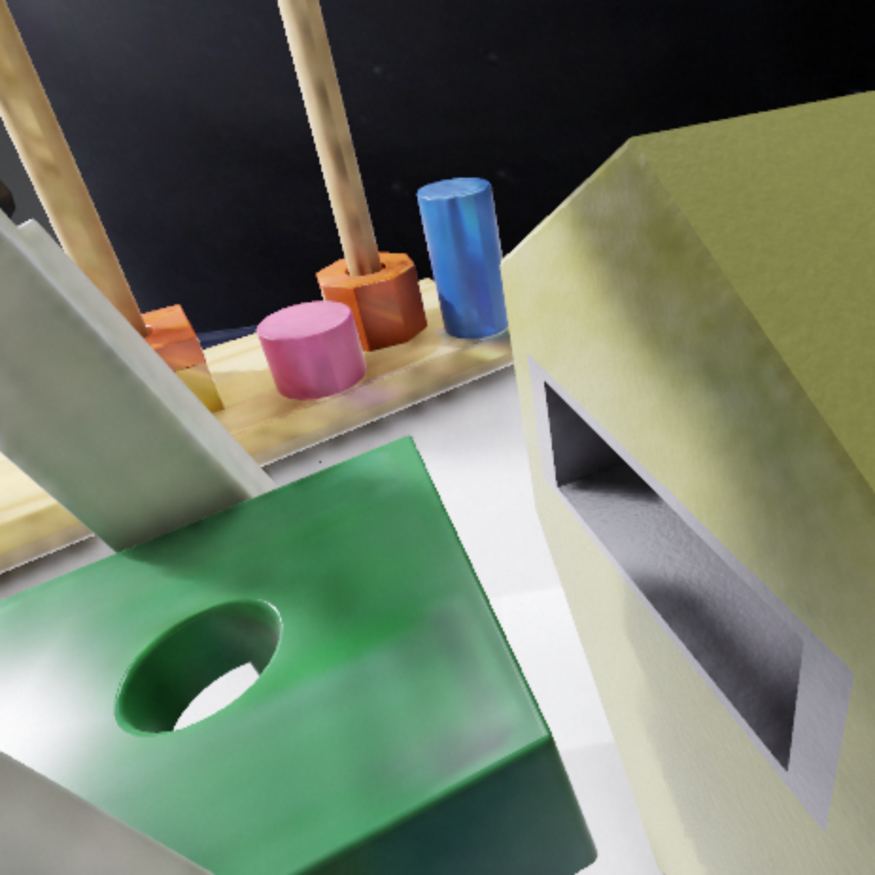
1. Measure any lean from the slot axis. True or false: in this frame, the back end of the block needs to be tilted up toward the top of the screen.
True

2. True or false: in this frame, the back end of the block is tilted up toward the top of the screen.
False

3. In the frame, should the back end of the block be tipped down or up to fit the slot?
up

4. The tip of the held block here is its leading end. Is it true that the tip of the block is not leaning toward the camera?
No
